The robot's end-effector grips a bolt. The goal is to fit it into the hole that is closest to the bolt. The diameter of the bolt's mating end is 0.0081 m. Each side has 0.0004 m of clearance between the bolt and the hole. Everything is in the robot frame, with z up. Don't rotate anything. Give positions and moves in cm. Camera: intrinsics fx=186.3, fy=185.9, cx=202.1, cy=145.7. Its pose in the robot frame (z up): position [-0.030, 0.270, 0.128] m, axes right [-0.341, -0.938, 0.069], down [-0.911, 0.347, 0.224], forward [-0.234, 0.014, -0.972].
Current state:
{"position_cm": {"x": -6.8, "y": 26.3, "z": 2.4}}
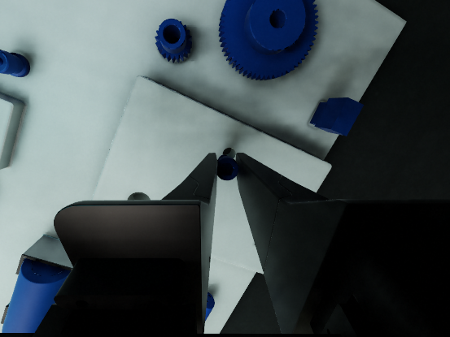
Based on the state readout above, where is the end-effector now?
{"x": -6.8, "y": 26.3, "z": 2.4}
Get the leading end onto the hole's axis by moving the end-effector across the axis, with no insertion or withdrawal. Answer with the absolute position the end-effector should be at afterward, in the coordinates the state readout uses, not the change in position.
{"x": -6.5, "y": 25.8, "z": 2.4}
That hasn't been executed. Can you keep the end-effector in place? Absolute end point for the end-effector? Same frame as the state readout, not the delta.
{"x": -6.8, "y": 26.3, "z": 2.4}
